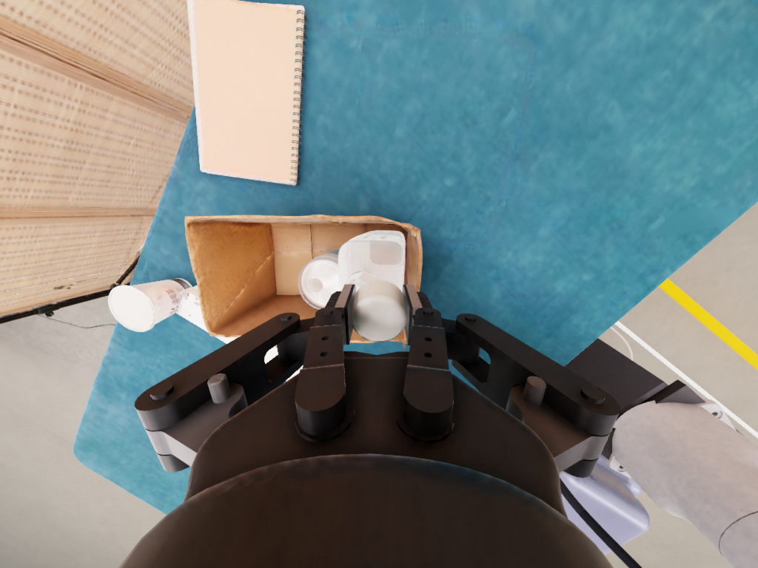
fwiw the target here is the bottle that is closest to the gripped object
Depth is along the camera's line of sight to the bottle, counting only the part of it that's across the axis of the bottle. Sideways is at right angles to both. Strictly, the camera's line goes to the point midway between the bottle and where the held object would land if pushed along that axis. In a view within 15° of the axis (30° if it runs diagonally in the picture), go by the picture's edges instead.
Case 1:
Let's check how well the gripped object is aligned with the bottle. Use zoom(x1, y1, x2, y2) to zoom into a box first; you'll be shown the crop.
zoom(330, 220, 480, 370)
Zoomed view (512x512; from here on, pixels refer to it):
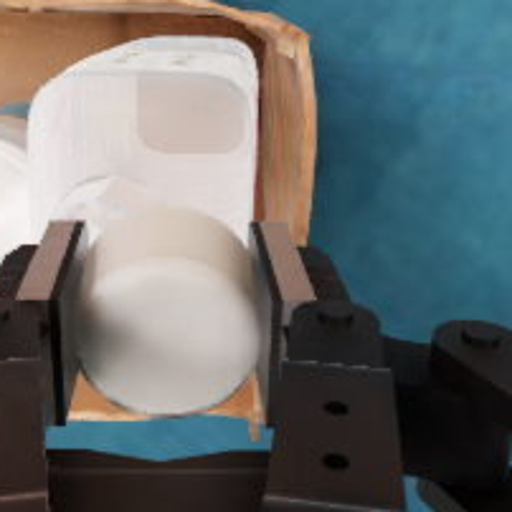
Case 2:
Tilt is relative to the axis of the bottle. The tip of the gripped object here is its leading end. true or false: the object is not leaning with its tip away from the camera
true
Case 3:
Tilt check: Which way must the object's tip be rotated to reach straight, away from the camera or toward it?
The tip must be rotated 6.2° away from the camera.
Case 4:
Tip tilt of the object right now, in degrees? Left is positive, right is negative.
+8.7°
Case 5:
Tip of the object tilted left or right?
Left
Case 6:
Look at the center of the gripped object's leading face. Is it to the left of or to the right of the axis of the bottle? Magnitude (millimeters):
13.1 mm right
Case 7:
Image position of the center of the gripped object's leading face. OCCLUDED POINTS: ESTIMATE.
x=168, y=283
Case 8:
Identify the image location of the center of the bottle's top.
x=101, y=262
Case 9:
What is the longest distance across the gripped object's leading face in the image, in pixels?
174
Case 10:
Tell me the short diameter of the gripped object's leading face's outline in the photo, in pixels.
150
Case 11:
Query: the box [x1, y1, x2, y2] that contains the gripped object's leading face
[81, 205, 254, 355]
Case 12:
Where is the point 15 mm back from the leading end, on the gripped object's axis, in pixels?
x=166, y=327
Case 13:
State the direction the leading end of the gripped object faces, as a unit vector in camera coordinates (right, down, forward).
[0.02, -0.43, 0.90]
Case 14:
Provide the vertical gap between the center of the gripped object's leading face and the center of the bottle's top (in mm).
4.2
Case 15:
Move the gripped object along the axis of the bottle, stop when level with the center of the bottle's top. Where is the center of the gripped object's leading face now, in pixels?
x=170, y=275
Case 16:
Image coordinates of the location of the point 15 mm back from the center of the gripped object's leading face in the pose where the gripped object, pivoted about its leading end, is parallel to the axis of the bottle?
x=157, y=314
